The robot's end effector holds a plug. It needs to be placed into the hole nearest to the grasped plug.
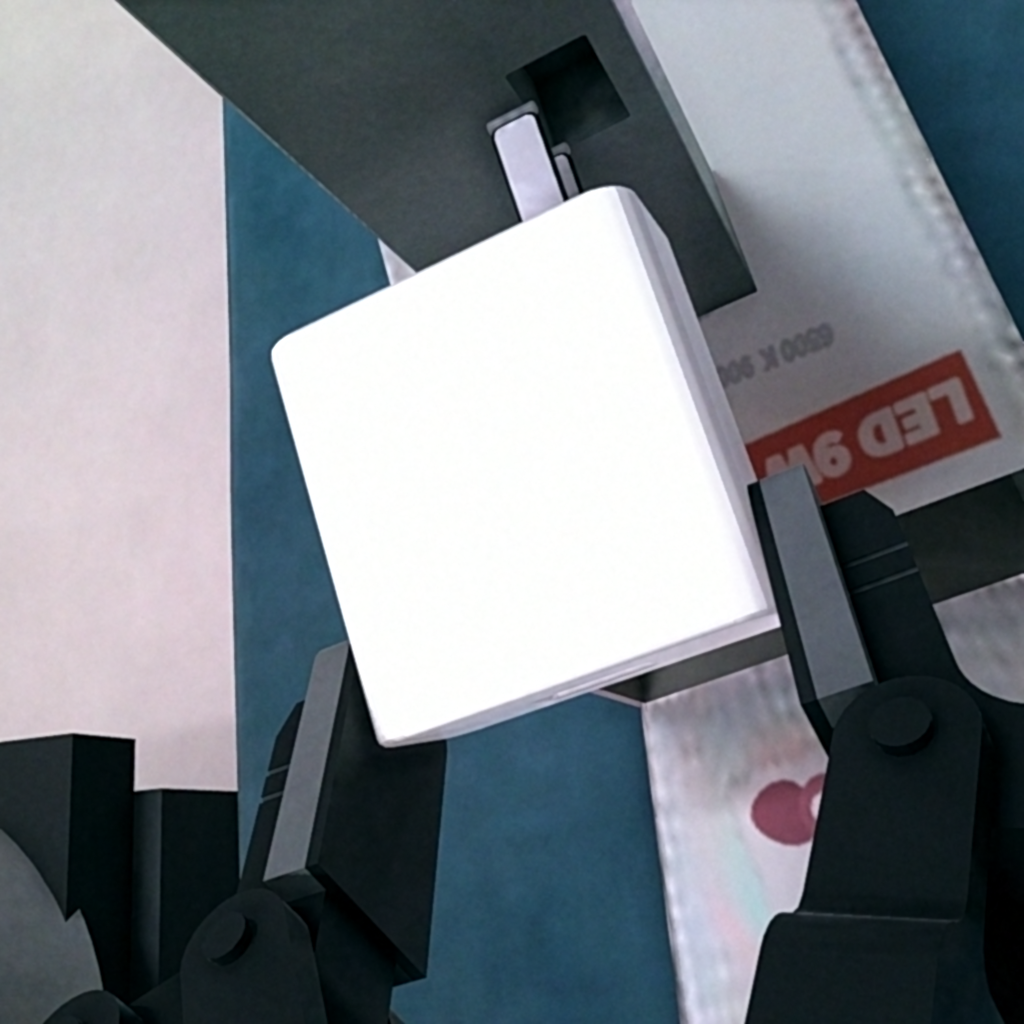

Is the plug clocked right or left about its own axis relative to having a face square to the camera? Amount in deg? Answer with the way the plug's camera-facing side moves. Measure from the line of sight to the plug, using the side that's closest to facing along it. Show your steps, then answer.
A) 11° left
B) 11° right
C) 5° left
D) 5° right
Across its leading end, its midline runs from [505, 145] to [550, 122]
Square to the camera, that would run from [503, 143] to [552, 124]
So it's rolled about 11° left
Final answer: A
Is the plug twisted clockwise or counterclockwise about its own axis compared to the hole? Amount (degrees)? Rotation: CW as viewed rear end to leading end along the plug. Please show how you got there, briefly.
Across its leading end, its midline runs from [505, 145] to [550, 122]
Matched to the hole, that would run from [505, 145] to [551, 122]
So it's rolled about 0°
Final answer: 0°
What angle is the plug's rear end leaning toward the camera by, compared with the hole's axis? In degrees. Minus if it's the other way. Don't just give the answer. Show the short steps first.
Leading end at [527, 133]
50 mm back along its center line: [653, 493]
If it were straight, that would be at [641, 482]
The difference has a component of 17.6 px away from the camera
At about 2.83 px/mm, that's 17.6 / 2.83 = 6.2 mm
Its rear end leans asin(6.2 / 50) = 7° that way, so its leading end points toward the camera
Final answer: -7
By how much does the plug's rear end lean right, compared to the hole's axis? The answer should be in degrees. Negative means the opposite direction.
1
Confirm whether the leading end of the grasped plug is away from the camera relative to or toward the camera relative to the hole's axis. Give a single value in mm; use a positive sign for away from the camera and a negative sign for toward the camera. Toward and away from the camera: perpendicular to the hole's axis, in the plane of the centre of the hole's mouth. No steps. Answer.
1.6
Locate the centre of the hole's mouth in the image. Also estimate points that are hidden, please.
[570, 97]
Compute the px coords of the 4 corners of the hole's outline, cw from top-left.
[504, 76], [585, 33], [631, 116], [557, 152]
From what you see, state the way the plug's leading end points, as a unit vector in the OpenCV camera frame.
[-0.30, -0.93, 0.23]
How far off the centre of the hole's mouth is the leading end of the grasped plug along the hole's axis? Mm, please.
1.7 mm
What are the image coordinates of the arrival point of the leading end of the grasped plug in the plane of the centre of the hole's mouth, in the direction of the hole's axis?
[524, 123]
